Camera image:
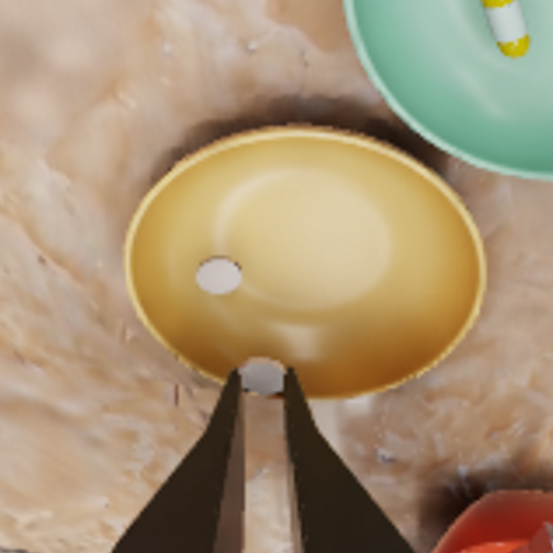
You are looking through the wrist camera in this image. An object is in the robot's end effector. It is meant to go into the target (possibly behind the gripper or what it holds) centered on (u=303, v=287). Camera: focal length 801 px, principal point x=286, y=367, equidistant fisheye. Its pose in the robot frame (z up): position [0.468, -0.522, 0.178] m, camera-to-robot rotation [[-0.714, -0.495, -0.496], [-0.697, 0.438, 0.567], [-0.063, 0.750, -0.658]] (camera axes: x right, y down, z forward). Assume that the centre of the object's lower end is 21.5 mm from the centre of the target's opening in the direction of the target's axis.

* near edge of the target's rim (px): x=319, y=139
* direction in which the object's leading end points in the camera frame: [0.08, -0.77, 0.63]

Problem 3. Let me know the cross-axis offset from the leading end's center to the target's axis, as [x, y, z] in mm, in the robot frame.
[0.0, -13.2, 0.0]
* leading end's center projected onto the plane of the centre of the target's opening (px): x=269, y=310

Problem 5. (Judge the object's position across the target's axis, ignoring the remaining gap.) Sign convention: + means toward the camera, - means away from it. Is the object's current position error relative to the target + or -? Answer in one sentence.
The error is -.

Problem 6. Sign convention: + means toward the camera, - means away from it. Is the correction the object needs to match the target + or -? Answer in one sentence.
The correction is +.

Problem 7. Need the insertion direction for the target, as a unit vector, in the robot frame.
[0.00, 0.00, -1.00]
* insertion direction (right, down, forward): [0.06, -0.75, 0.66]
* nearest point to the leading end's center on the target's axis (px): x=299, y=346

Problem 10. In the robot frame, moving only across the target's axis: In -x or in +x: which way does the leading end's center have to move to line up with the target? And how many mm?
0 mm
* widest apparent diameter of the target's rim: 348 px
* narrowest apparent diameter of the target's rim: 258 px
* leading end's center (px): x=263, y=369

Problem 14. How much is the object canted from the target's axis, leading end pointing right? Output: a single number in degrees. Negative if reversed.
+1

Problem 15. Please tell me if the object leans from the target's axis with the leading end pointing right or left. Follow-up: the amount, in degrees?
right, 1°

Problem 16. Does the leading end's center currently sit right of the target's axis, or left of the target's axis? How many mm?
left, 9 mm

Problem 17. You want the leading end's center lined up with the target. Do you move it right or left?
right
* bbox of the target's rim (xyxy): [130, 138, 477, 398]
